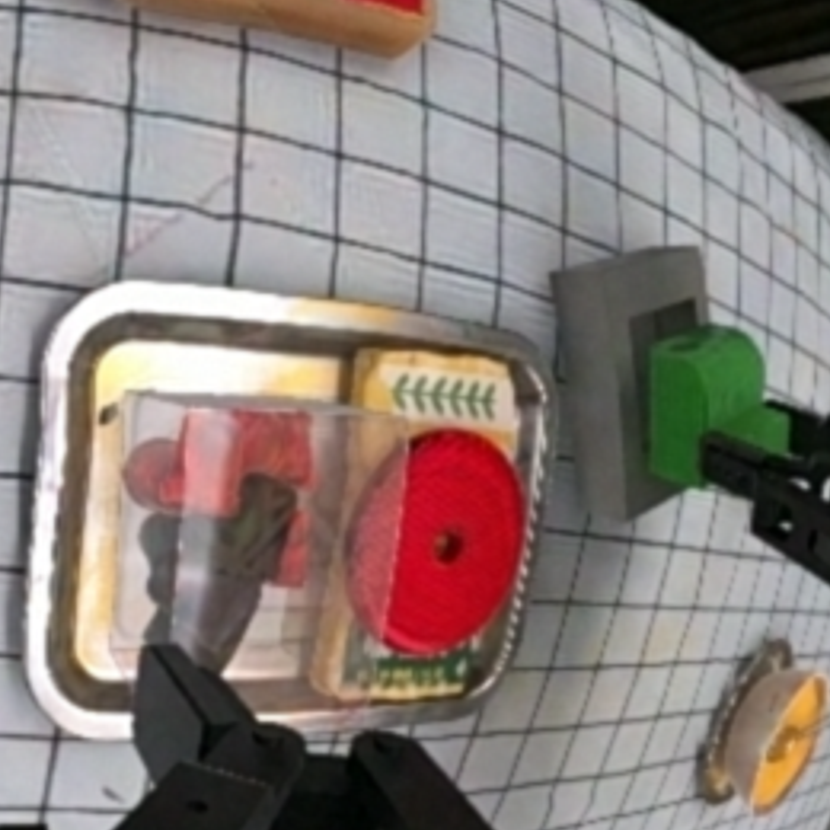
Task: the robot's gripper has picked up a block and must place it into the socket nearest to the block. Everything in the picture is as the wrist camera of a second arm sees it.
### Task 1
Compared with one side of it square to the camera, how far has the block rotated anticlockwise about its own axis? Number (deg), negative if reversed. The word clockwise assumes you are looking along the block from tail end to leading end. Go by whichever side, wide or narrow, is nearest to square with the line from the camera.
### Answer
+20.9

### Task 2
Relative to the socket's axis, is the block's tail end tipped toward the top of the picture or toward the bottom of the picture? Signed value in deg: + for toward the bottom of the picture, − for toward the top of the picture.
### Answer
+6.6

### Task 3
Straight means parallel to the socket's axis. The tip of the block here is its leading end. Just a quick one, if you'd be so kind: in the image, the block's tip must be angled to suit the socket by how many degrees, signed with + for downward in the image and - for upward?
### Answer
+6.6°

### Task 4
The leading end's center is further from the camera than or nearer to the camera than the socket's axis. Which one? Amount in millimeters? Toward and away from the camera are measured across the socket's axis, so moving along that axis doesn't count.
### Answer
Unclear from this view: probably between 8.0 mm nearer and 6.0 mm further. I'd look again from closer, or from another side.

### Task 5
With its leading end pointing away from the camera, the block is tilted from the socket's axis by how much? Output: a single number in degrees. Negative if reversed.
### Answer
-3.0

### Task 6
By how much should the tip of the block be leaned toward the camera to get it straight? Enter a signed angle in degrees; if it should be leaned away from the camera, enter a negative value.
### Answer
-3.0°

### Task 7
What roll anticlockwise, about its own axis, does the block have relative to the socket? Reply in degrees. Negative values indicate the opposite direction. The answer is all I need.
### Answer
0.0
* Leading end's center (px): (681, 395)
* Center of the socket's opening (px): (671, 373)
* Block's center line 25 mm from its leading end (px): (718, 407)
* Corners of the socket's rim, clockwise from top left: (627, 318), (694, 296), (706, 422), (641, 454)
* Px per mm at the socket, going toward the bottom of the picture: 2.0
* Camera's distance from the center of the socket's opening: 44.7 cm
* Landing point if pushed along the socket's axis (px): (672, 394)
